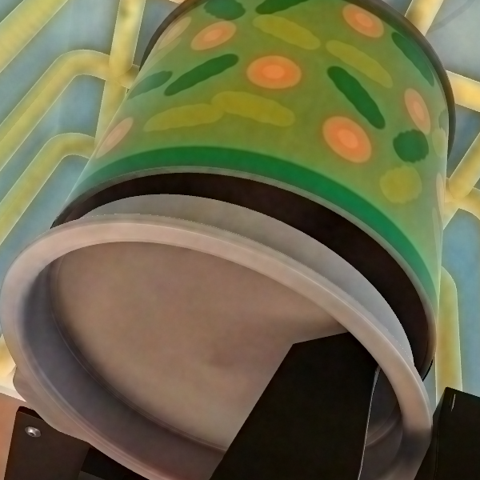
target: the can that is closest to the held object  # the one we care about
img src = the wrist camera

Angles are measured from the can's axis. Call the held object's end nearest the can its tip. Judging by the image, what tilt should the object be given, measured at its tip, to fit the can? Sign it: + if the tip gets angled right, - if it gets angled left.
-5°
